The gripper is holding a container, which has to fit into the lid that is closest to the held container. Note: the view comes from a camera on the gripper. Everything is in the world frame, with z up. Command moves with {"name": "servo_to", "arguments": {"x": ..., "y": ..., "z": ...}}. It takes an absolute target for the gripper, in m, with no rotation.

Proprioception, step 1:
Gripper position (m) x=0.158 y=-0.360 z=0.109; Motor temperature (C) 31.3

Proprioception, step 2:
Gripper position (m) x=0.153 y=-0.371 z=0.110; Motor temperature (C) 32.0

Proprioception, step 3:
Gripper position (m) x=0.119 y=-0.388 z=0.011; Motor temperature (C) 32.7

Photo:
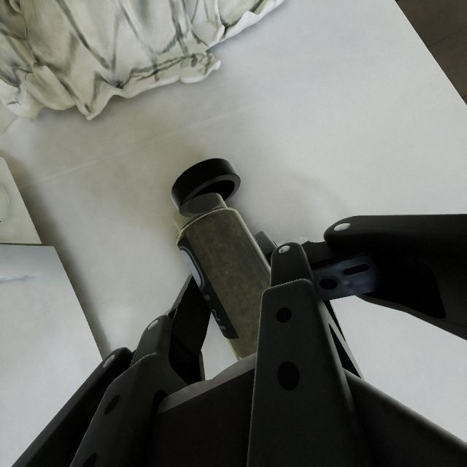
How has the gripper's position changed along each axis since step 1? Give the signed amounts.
x=-0.039 y=-0.028 z=-0.098
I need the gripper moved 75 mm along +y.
{"name": "servo_to", "arguments": {"x": 0.119, "y": -0.313, "z": 0.011}}
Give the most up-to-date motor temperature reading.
32.7 C
